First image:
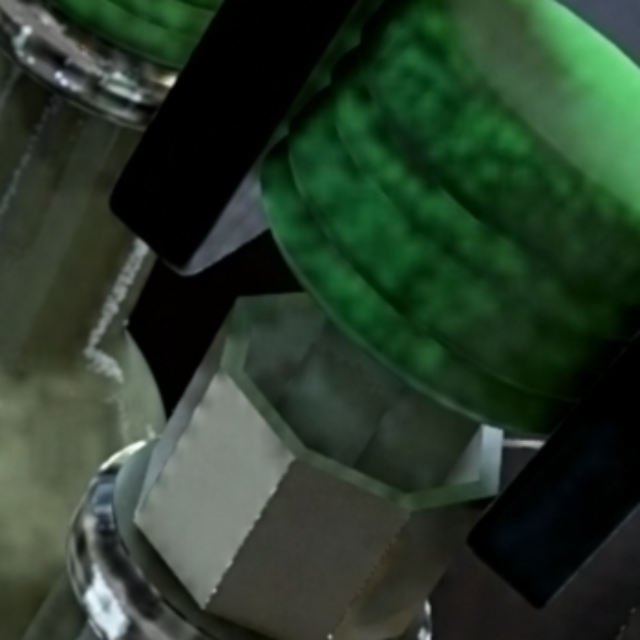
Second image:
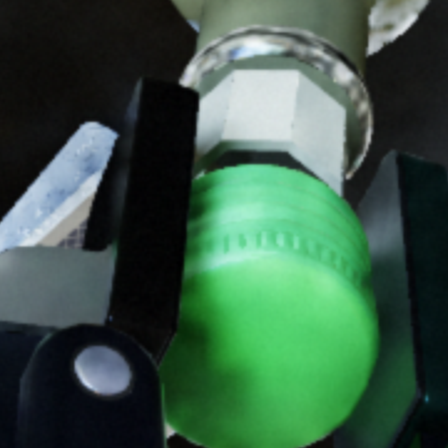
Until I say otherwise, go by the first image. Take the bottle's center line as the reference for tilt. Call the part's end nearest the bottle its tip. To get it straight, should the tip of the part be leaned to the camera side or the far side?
Lean it 6° to the far side.
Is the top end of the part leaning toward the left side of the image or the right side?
Right side
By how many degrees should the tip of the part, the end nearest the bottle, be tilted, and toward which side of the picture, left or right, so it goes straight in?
7° to the right
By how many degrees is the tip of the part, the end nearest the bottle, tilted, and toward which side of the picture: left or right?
7° to the left
